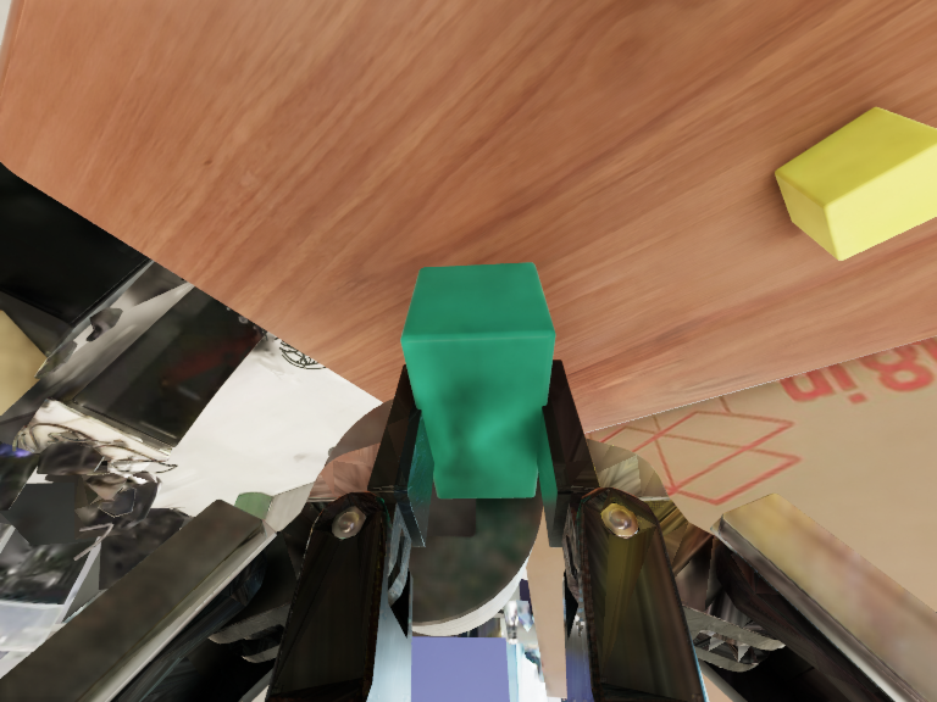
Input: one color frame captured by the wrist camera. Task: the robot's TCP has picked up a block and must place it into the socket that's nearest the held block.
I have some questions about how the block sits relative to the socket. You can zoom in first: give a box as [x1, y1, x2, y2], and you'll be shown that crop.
[240, 190, 690, 640]
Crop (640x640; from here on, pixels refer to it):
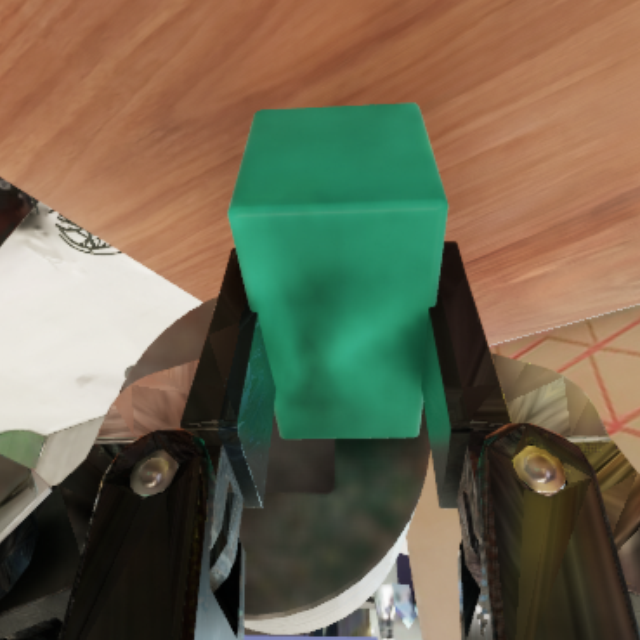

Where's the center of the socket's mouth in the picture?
x=266, y=413

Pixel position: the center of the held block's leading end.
x=347, y=377

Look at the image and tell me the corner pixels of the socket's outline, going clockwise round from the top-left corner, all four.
x=212, y=349, x=336, y=349, x=334, y=493, x=183, y=490

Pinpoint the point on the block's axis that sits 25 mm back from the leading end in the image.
x=344, y=304

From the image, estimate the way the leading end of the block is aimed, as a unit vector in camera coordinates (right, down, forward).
[0.06, 0.77, 0.64]

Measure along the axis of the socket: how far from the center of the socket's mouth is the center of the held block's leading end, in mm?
6.4 mm

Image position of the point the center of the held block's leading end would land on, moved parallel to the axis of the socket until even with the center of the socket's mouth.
x=348, y=389

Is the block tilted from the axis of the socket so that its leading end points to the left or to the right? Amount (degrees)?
1.2 deg left

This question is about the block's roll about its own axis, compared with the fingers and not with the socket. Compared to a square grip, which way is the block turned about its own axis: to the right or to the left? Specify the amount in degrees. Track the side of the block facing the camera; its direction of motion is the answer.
0.6 deg right

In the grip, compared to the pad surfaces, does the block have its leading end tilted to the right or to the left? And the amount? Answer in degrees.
0.3 deg left

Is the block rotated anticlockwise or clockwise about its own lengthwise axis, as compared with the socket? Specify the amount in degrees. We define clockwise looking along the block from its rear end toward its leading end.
1.3 deg anticlockwise

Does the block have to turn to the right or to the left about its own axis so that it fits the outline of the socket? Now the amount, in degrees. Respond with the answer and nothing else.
1.3 deg left

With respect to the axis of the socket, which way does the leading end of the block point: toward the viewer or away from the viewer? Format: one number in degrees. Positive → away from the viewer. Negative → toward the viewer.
-8.3

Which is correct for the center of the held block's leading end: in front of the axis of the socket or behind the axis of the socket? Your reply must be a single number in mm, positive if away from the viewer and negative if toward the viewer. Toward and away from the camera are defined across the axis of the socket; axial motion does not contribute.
1.5

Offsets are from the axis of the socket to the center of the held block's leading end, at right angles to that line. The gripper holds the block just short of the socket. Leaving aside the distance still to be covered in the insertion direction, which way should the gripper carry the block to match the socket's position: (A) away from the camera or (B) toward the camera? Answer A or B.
B
